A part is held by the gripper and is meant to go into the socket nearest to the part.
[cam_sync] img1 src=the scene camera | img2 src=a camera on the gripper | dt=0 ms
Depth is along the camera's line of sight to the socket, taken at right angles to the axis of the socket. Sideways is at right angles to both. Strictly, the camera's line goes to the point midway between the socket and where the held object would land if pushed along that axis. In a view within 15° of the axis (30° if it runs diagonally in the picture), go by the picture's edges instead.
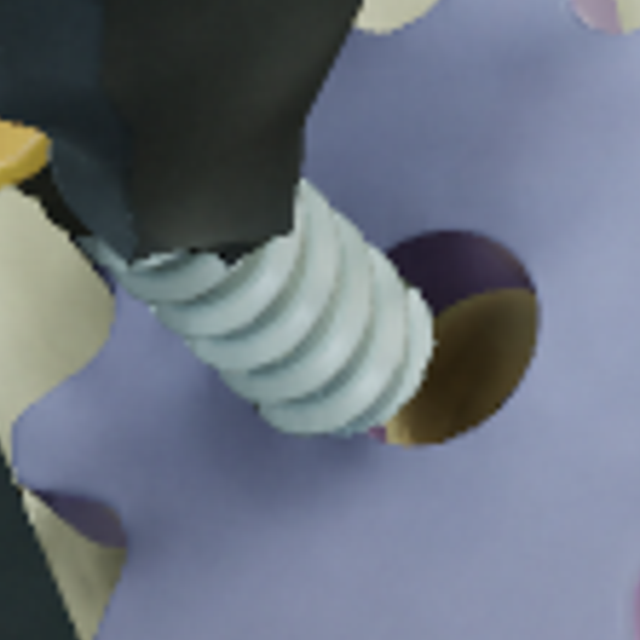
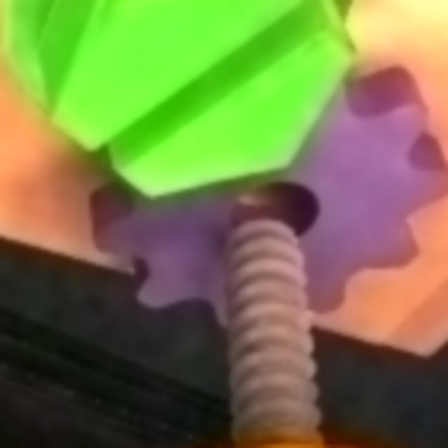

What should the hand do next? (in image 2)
Tilt the part's tail end 6° right and 3° away from the camera, pivoting on its leading end. Move the part 3 mm right and 3 mm toward the camera. Then slide it straight in.
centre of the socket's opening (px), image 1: (430, 337)
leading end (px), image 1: (351, 356)
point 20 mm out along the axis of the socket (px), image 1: (284, 195)
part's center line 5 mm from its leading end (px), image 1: (309, 316)
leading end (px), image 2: (260, 242)
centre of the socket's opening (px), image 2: (275, 215)
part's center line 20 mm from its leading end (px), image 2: (267, 346)
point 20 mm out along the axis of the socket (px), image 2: (300, 319)
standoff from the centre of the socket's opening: 2 mm
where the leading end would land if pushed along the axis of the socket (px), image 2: (257, 232)
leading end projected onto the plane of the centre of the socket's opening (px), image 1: (365, 369)
